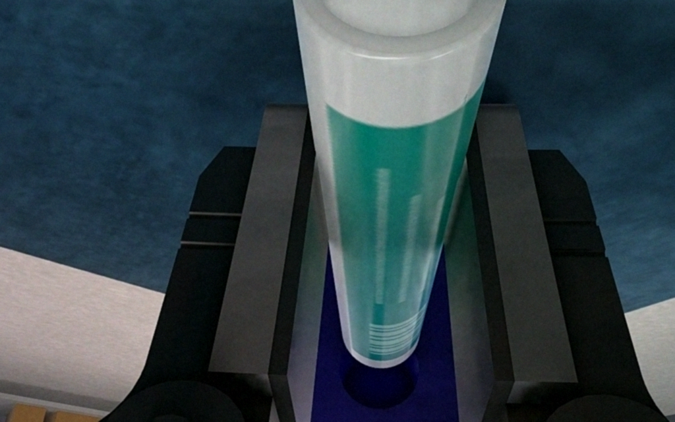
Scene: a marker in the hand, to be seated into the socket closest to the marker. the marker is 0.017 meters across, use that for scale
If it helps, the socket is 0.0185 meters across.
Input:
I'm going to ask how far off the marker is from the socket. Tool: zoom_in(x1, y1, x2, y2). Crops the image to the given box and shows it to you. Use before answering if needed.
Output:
zoom_in(170, 72, 520, 422)
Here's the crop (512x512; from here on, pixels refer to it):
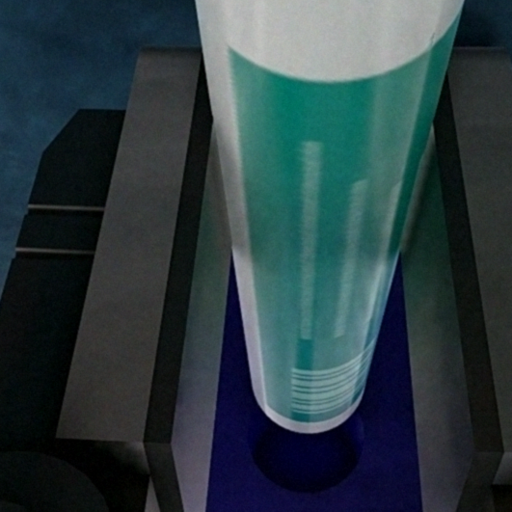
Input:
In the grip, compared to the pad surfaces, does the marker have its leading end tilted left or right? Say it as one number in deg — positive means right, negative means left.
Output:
0
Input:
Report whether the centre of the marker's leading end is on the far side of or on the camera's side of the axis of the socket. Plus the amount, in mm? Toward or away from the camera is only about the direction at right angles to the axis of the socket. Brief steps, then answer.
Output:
Leading end at (308, 377), socket at (305, 433)
Gap along the axis ≈ 12.1 mm
Pushed straight in, it lands at (307, 403)
Its miss has a component of 30.1 px away from the camera
Scale that way ≈ 6.09 px/mm
Offset = 30.1 / 6.09 = 4.9 mm
So: far side, 4.9 mm
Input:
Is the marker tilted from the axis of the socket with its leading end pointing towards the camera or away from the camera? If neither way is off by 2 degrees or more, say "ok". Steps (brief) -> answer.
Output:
If it were straight, the marker would be seen about 20° from end-on
It's seen about 15° from end-on
Its back end leans 20 - 15 = 5° towards the camera, so its leading end points away from the camera
So: away
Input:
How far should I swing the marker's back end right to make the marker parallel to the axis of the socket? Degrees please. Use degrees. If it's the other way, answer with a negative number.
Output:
0
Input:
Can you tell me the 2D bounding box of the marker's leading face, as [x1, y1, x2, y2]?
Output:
[251, 323, 364, 434]
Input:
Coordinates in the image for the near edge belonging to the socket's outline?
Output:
(304, 492)
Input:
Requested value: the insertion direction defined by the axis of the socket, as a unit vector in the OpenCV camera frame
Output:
[0.05, 0.50, 0.86]
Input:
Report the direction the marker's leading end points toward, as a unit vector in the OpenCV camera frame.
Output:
[0.05, 0.43, 0.90]
